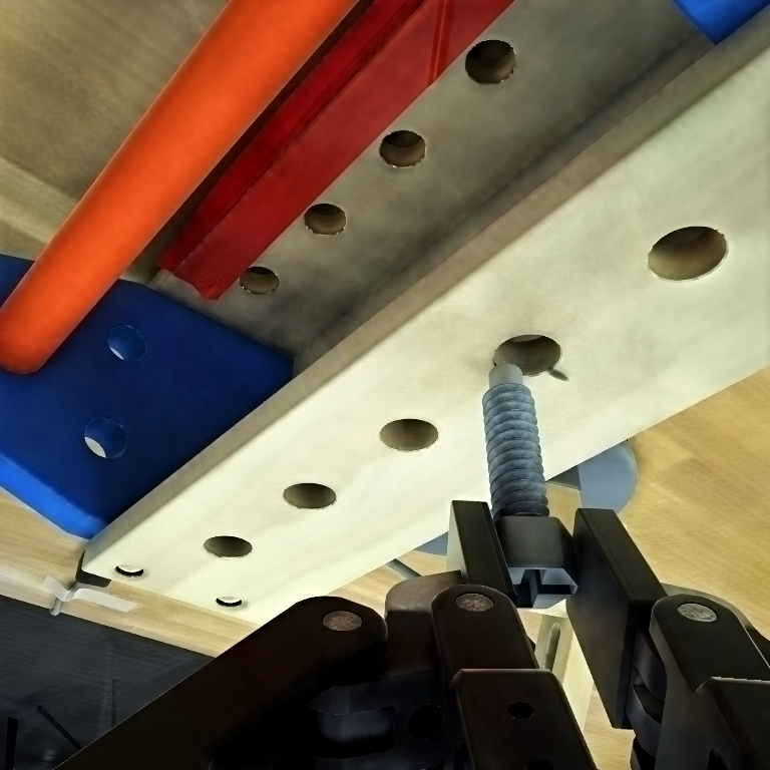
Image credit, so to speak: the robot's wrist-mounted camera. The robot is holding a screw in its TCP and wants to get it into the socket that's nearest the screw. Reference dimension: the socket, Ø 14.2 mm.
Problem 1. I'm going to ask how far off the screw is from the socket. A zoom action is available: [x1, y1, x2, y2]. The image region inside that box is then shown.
[390, 280, 650, 540]
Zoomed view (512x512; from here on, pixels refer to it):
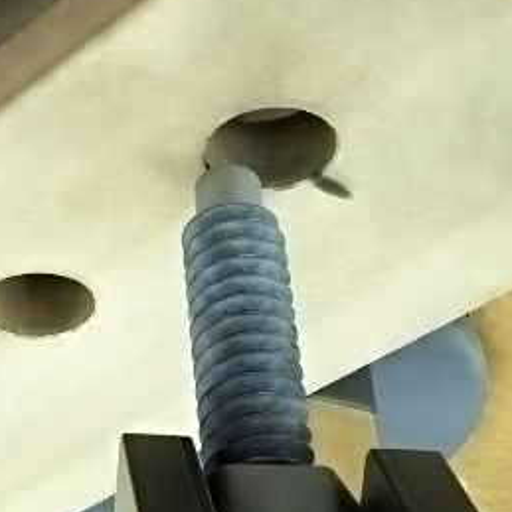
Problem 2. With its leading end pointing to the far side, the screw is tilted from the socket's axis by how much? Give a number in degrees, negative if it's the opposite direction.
2.0
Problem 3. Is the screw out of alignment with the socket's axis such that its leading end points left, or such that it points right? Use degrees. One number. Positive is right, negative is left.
-0.6
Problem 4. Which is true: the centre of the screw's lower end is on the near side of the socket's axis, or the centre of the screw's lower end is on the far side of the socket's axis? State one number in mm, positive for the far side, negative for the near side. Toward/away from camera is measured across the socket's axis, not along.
1.7
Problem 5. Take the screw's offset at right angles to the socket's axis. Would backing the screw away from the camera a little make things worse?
Yes
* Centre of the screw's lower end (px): (226, 183)
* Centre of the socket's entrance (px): (270, 150)
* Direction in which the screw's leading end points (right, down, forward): [0.00, -0.78, 0.63]
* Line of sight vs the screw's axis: 50.6°
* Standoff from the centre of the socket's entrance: 2.5 mm
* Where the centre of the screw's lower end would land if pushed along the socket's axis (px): (224, 165)
